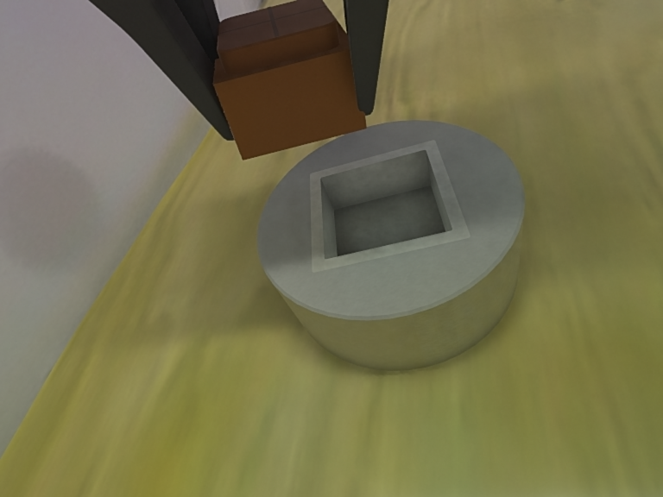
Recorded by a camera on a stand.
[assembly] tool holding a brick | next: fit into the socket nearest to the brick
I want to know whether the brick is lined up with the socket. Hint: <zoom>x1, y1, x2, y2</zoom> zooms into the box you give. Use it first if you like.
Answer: <zoom>110, 0, 500, 390</zoom>
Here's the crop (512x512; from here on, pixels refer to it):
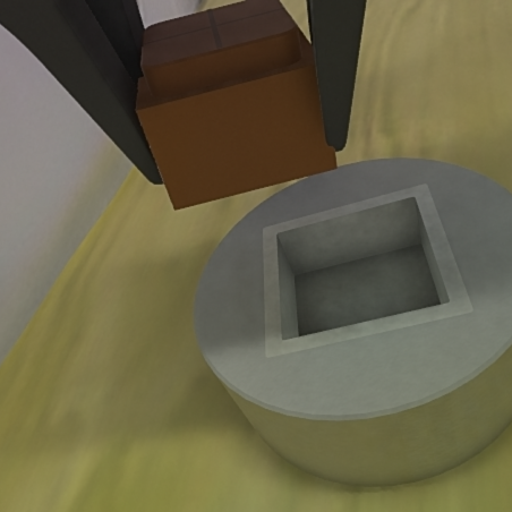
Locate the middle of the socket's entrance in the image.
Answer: (352, 263)
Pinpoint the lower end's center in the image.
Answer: (246, 152)
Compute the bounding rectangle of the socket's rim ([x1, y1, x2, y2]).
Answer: [276, 196, 450, 340]
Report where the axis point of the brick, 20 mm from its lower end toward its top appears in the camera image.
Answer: (220, 51)
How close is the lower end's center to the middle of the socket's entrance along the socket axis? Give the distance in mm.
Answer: 21 mm
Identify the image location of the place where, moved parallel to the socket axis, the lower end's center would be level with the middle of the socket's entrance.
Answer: (277, 227)
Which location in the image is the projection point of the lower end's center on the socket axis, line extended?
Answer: (329, 182)
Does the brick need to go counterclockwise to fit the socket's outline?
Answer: No
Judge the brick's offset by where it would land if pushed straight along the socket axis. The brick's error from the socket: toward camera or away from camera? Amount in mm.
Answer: Away from camera, 20 mm.
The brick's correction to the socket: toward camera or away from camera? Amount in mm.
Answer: Toward camera, 20 mm.
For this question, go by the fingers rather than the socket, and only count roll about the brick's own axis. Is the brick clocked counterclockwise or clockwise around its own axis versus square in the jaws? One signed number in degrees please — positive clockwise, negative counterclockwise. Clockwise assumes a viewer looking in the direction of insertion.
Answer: -9
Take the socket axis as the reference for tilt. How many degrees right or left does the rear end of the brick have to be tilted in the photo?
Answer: 7° left.
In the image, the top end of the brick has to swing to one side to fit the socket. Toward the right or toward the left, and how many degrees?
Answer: Toward the left, 7°
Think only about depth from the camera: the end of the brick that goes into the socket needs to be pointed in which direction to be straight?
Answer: Away from the camera
